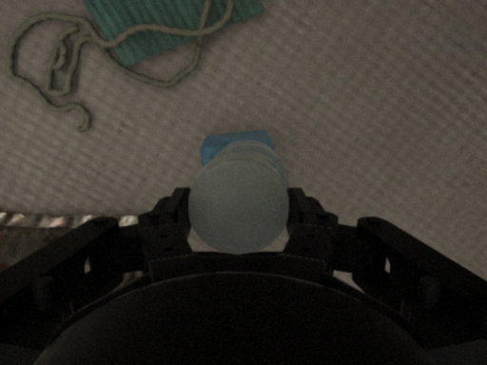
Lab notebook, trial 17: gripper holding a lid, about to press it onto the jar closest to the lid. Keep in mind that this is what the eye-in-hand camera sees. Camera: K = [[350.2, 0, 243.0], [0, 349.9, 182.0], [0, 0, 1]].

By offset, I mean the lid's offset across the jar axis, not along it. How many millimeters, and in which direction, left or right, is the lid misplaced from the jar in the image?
5.6 mm, left
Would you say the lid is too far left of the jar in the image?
Yes
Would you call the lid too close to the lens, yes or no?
Yes
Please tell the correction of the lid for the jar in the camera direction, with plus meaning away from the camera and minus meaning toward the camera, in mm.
+2.5 mm
